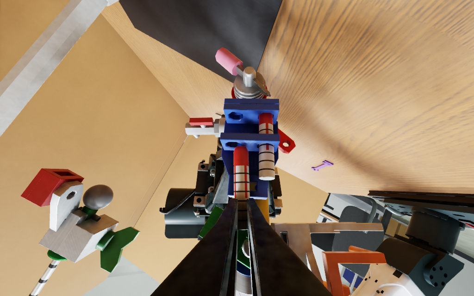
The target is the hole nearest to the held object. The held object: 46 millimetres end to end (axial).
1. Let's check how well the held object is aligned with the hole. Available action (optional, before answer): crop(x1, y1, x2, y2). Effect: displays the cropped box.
crop(190, 120, 290, 220)
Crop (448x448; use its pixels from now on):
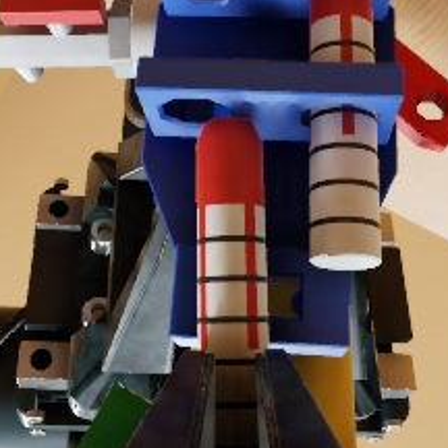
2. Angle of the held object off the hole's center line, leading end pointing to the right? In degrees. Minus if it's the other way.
-4
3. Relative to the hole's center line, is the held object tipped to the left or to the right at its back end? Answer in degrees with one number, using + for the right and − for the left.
4
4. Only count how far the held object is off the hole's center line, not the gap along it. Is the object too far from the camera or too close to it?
Too close to the camera, by 2.0 mm.
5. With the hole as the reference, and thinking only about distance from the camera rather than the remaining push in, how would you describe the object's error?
Closer to the camera than the target
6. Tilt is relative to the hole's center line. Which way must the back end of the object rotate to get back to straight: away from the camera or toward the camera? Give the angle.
Toward the camera, 6°
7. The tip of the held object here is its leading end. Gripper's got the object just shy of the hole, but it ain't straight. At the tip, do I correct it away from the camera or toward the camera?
Away
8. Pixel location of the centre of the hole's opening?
[196, 113]
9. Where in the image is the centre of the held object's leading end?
[228, 122]
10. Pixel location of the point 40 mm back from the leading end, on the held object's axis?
[235, 432]
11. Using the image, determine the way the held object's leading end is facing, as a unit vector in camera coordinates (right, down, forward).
[-0.01, -0.97, 0.26]
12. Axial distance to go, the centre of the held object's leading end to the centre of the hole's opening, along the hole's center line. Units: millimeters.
1.9 mm
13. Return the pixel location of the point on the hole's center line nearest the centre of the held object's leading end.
[195, 126]
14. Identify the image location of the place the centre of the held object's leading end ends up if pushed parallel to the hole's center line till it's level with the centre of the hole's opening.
[229, 110]
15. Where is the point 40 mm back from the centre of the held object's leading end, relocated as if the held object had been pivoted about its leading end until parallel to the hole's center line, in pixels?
[212, 434]
